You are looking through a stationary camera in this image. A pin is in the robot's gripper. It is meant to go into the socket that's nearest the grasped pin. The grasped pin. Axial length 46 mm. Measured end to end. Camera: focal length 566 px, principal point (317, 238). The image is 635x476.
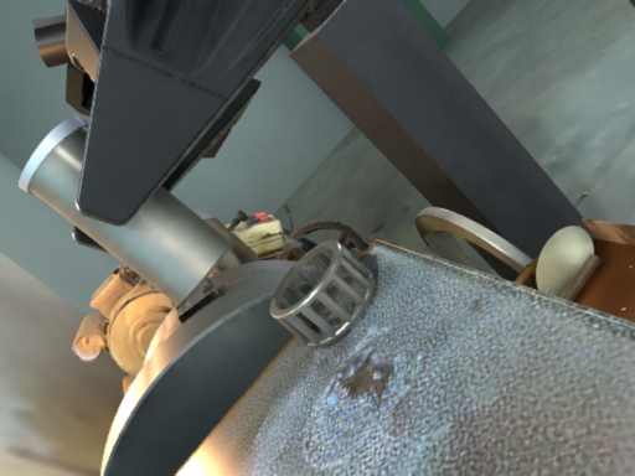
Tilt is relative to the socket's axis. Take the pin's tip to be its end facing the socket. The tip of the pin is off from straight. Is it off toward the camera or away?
toward

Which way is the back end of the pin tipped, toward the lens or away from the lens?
Away from the lens

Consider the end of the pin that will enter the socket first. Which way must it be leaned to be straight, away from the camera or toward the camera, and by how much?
Away from the camera, 10°

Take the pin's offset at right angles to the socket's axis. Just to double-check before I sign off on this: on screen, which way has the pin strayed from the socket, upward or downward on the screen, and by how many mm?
Downward, 15 mm

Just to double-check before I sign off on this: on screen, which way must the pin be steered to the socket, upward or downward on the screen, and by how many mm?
Upward, 15 mm

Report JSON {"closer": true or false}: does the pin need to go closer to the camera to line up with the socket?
{"closer": true}
